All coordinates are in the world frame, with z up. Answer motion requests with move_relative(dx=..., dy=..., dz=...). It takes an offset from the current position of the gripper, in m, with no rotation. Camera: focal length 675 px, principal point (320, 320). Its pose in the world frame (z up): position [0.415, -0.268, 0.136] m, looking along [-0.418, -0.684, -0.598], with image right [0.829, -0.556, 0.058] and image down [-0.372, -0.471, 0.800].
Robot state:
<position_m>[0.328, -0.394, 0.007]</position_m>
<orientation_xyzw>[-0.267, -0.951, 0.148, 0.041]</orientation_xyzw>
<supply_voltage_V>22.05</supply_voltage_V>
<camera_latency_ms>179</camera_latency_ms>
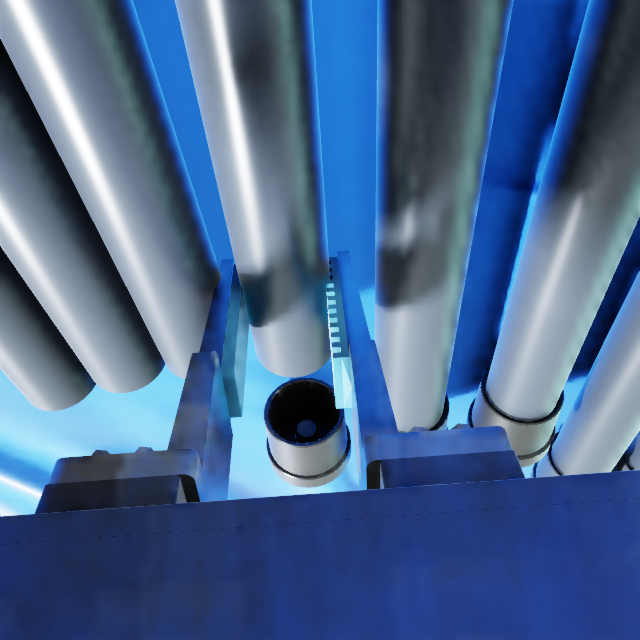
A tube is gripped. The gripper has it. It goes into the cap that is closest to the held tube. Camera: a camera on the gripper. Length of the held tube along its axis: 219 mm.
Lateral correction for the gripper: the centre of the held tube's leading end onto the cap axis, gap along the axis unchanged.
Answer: move_relative(dx=0.000, dy=0.000, dz=0.002)
